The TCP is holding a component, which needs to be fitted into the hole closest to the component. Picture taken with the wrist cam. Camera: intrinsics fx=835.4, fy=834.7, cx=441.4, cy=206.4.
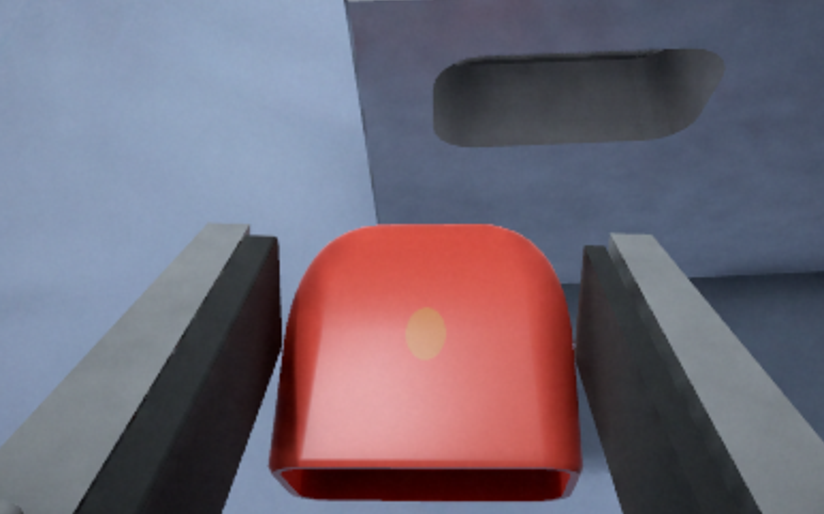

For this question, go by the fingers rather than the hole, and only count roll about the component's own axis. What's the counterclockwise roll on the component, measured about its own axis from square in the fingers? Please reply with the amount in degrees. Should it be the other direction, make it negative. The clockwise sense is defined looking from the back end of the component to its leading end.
4
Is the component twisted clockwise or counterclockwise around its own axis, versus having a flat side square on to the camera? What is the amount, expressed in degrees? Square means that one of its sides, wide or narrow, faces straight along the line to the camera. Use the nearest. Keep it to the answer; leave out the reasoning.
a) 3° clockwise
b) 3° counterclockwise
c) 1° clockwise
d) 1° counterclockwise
b
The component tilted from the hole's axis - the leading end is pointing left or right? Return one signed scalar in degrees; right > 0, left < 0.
3
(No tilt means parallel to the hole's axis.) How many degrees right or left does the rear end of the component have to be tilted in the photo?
3° right.
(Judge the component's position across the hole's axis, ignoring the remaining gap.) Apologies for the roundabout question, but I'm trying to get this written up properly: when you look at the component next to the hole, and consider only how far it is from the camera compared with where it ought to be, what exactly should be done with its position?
Move it farther from the camera
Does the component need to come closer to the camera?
No.
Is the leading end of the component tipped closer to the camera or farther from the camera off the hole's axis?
farther
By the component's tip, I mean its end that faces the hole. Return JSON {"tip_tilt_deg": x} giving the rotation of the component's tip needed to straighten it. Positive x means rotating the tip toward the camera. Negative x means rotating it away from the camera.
{"tip_tilt_deg": 7}
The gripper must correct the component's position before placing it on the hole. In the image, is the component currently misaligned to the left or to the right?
To the left
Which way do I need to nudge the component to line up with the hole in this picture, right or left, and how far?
Right, 17.2 mm
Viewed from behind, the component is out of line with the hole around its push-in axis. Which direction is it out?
Counterclockwise
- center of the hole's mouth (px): (572, 102)
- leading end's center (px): (432, 242)
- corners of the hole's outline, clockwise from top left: (433, 58), (740, 46), (685, 138), (432, 149)
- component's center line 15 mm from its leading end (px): (429, 376)
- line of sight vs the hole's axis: 60°
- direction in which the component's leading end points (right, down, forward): [0.01, -0.87, 0.50]
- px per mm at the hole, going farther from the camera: 4.2
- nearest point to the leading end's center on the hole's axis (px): (591, 241)
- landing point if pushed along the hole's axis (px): (424, 100)
